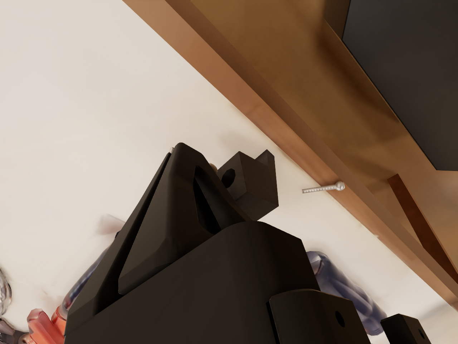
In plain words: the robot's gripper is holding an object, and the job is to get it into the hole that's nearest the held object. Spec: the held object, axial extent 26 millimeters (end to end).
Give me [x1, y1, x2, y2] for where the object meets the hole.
[170, 110, 270, 210]
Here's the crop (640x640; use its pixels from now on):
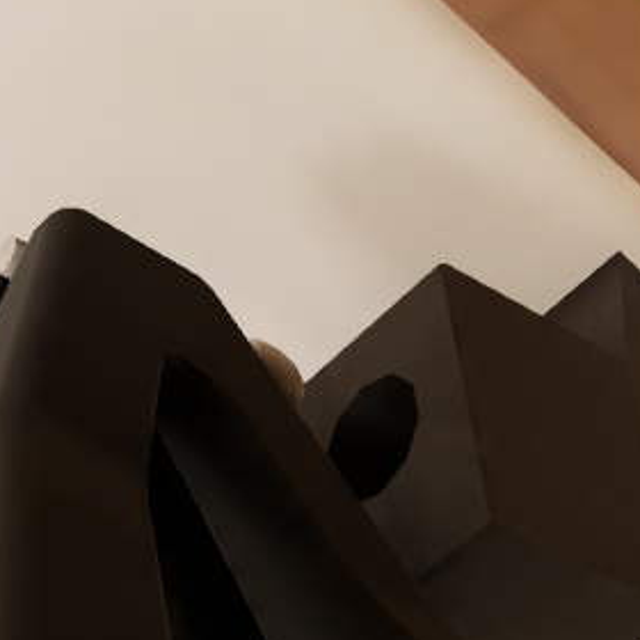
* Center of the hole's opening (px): (370, 439)
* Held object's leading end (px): (289, 399)
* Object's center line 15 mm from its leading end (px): (132, 323)
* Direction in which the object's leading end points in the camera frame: [0.75, 0.38, 0.55]
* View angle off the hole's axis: 56°
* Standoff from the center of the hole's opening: 0.67 cm
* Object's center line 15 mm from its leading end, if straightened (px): (132, 325)
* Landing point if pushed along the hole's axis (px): (353, 429)
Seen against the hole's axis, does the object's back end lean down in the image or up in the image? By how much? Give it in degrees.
1° up
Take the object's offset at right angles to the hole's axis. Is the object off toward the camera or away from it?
away
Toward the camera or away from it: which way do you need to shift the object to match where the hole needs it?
Toward
